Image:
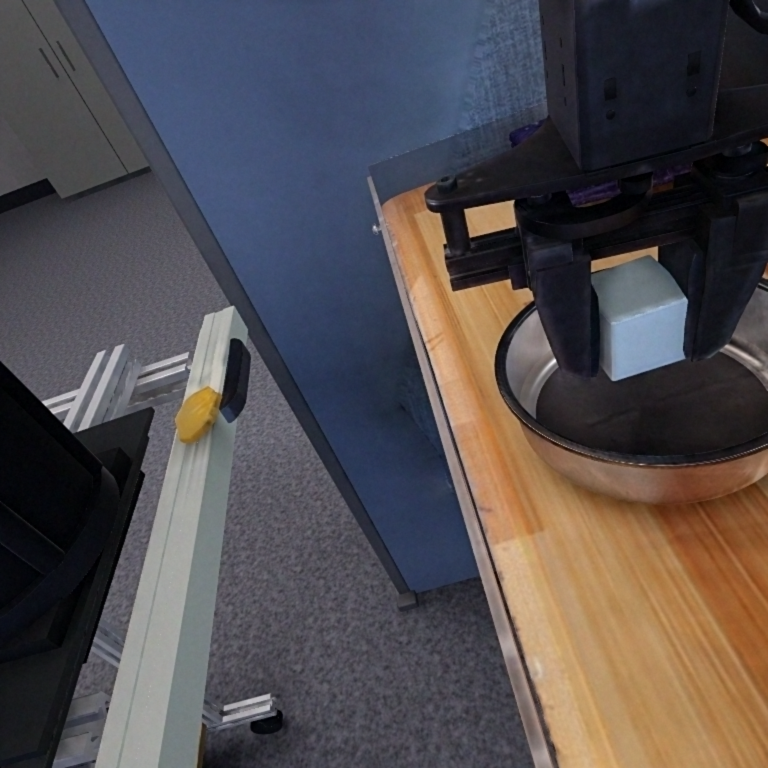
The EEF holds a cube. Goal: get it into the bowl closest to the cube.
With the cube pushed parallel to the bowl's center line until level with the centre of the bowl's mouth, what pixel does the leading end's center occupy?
(630, 349)
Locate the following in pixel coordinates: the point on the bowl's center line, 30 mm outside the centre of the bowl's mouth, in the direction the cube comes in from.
(646, 263)
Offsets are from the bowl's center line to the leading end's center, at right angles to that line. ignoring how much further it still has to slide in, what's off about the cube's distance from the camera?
it's too close
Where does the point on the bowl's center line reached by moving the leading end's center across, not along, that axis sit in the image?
(645, 342)
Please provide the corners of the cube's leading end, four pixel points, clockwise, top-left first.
(577, 336), (647, 313), (689, 358), (611, 383)
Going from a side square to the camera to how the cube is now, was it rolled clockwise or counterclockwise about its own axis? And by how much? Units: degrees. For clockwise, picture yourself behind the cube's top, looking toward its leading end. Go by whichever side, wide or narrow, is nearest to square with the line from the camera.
26° counterclockwise
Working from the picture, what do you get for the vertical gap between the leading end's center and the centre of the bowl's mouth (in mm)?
1.2
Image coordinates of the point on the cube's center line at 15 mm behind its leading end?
(630, 309)
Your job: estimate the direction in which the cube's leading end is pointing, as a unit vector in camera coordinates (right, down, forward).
[0.29, 0.71, 0.65]
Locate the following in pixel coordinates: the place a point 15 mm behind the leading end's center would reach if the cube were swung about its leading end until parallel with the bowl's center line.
(629, 308)
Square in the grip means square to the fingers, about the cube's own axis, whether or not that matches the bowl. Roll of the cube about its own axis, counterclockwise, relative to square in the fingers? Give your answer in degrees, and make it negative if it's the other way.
11
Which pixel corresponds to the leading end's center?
(630, 347)
